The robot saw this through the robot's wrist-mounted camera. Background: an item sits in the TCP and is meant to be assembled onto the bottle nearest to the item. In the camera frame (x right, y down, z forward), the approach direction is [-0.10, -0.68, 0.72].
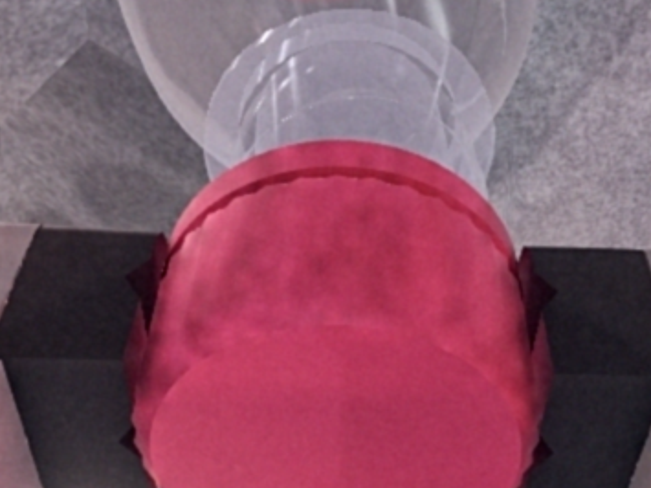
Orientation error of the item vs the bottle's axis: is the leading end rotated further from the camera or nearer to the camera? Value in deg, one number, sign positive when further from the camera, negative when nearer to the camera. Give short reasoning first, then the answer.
If it were straight, the item would be seen about 41° from end-on
It's seen about 40° from end-on
Its back end leans 41 - 40 = 1° nearer to the camera, so its leading end points further from the camera
So: +1
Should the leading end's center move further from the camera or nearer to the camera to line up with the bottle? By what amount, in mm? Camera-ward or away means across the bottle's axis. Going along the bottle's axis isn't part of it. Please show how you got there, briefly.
Leading end at [343, 293], bottle at [361, 246]
Gap along the axis ≈ 11.8 mm
Pushed straight on, it lands at [336, 213]
Its miss has a component of 35.4 px nearer to the camera
Scale that way ≈ 8.06 px/mm
Offset = 35.4 / 8.06 = 4.4 mm
So: further, 4.4 mm
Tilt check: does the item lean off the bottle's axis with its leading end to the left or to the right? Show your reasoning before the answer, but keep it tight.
Leading end at [343, 293]
10 mm back along its center line: [340, 372]
If it were straight, that would be at [350, 374]
The difference has a component of 9.5 px to the left
At about 12.41 px/mm, that's 9.5 / 12.41 = 0.8 mm
Its back end leans asin(0.8 / 10) = 5° that way, so its leading end points to the right
So: right
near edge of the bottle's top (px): [352, 136]
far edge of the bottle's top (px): [369, 337]
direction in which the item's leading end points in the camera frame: [-0.02, -0.67, 0.74]
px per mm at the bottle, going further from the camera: 7.8
